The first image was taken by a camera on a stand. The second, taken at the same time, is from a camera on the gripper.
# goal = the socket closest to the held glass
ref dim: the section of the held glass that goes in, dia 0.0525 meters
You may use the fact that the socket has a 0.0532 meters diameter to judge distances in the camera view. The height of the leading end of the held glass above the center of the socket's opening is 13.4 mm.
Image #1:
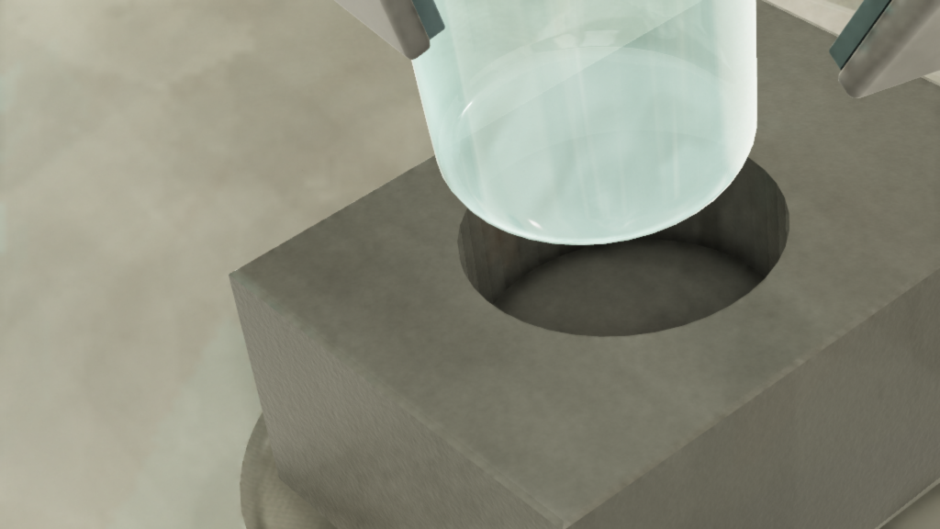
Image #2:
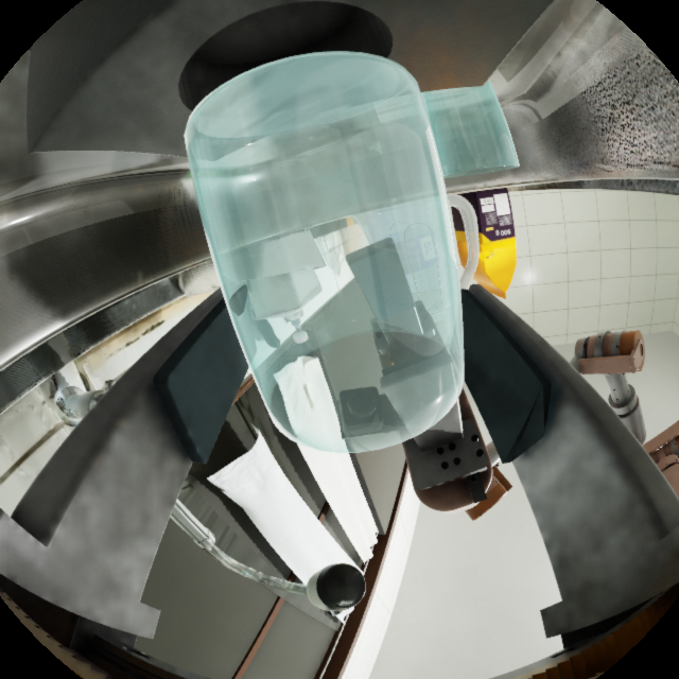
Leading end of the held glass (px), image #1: [596, 141]
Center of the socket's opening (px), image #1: [622, 227]
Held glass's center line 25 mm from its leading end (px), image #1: [580, 16]
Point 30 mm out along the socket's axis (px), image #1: [606, 72]
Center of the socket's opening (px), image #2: [287, 70]
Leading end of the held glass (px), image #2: [299, 103]
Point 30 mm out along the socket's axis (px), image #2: [319, 172]
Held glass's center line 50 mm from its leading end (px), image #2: [347, 306]
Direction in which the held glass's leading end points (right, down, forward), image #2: [-0.22, -0.87, -0.44]
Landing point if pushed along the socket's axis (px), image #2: [284, 59]
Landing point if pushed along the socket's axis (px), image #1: [603, 208]
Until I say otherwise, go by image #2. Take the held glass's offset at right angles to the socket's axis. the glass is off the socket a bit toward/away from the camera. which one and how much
toward, 6 mm
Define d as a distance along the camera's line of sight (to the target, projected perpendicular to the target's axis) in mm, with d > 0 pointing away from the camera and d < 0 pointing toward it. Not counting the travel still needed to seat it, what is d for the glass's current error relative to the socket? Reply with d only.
-6
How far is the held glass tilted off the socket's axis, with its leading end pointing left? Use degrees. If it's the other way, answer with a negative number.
-2.9
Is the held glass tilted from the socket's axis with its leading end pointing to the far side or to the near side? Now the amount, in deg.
Near side, 4.0 degrees
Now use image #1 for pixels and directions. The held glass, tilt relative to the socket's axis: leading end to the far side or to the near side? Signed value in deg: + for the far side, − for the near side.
4.9
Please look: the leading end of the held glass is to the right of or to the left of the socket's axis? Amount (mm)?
Left, 3 mm
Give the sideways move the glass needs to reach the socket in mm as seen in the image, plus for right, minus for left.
+3 mm
